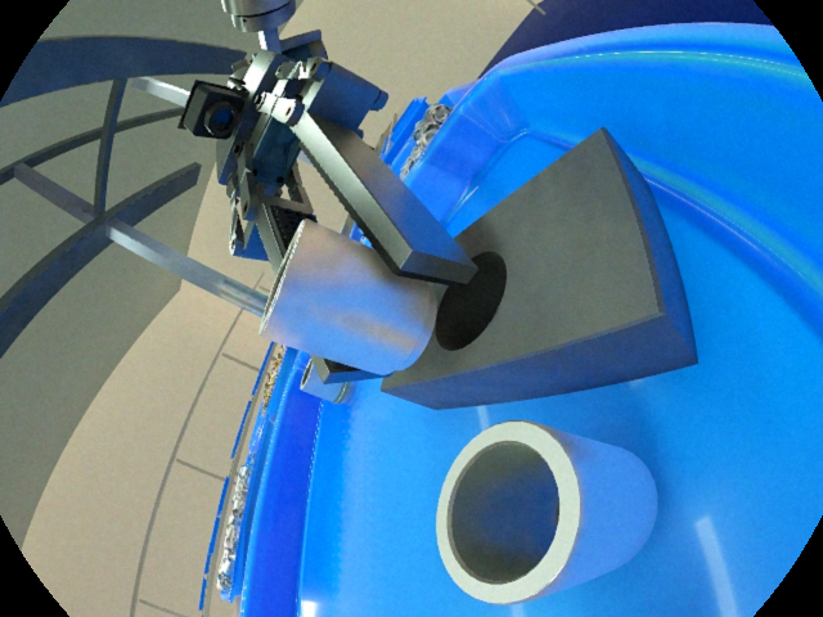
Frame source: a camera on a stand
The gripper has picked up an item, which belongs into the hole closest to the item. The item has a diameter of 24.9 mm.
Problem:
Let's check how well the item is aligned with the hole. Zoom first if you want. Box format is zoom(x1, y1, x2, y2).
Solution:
zoom(210, 160, 570, 520)
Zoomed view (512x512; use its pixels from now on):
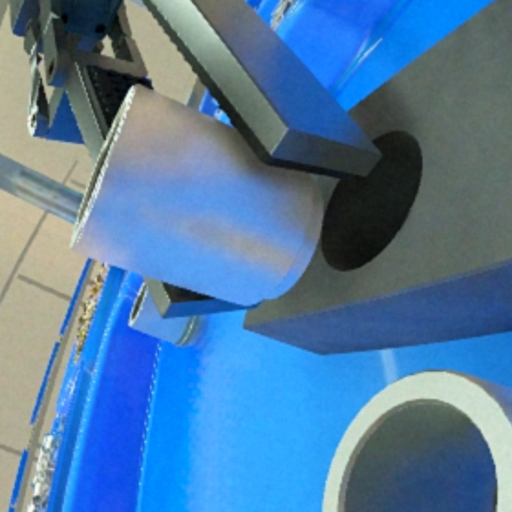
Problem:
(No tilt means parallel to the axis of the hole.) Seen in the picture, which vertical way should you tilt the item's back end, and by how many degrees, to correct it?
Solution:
Up, 3°
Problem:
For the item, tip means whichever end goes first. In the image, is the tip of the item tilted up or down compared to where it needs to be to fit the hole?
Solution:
up
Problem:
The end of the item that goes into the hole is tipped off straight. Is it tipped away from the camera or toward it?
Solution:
away
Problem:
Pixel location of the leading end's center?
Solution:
(284, 236)
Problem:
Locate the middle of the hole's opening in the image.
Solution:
(366, 198)
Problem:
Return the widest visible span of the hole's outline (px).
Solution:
155 px
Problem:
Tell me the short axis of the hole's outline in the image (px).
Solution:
78 px
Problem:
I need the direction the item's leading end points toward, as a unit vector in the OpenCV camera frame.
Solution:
[0.82, 0.34, 0.46]
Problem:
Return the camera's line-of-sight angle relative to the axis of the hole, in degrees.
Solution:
61°
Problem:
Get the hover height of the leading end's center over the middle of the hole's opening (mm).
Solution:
11.7 mm
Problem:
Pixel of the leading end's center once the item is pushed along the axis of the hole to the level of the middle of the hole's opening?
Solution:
(340, 262)
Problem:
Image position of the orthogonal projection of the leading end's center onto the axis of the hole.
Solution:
(313, 168)
